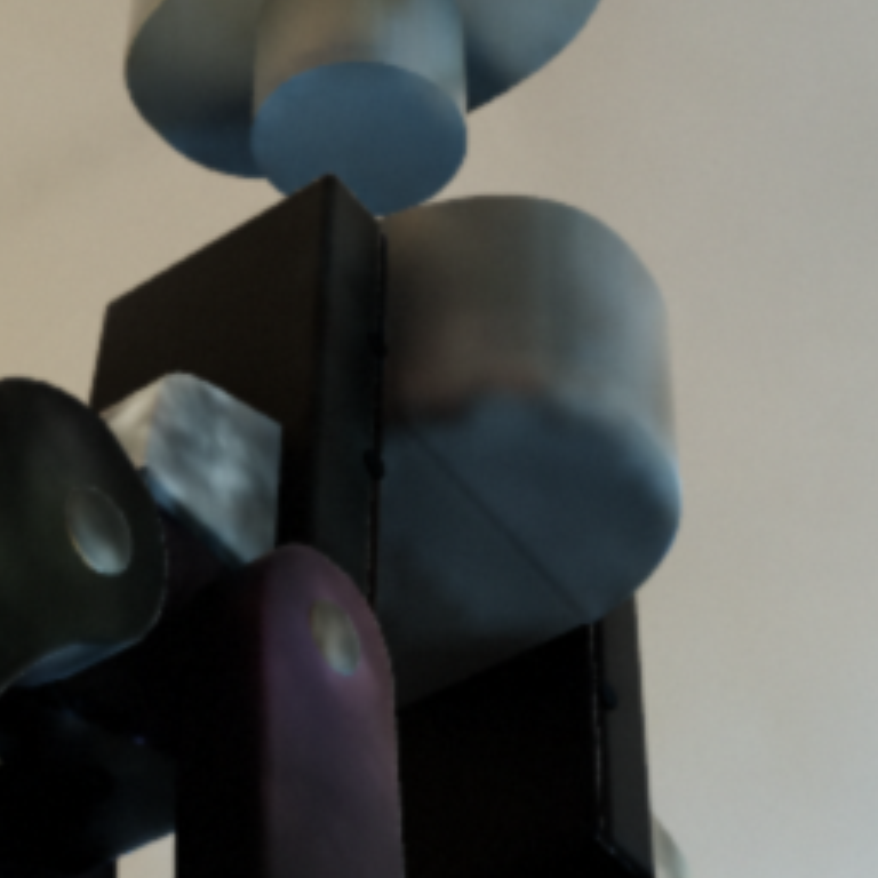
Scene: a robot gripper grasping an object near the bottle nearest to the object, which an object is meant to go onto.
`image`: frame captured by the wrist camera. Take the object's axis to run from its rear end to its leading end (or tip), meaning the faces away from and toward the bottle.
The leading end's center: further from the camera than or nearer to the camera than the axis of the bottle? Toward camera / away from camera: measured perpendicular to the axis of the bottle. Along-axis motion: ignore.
Further
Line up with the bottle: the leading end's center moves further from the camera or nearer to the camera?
Nearer
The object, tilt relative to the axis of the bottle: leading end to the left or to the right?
Right
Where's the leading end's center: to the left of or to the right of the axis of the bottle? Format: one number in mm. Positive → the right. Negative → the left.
1.9
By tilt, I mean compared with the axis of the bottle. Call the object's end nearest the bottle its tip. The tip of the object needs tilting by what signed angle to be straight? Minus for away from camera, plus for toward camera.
+8.0°
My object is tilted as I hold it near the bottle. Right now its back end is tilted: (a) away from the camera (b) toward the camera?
b
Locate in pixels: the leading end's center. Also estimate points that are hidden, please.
(384, 381)
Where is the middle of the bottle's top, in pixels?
(359, 142)
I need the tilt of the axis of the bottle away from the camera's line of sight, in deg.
44.1
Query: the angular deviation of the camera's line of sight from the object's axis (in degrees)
42.4
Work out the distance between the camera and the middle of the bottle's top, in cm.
18.4 cm
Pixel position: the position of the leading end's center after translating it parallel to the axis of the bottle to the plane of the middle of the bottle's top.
(382, 160)
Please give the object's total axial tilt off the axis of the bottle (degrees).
8.5
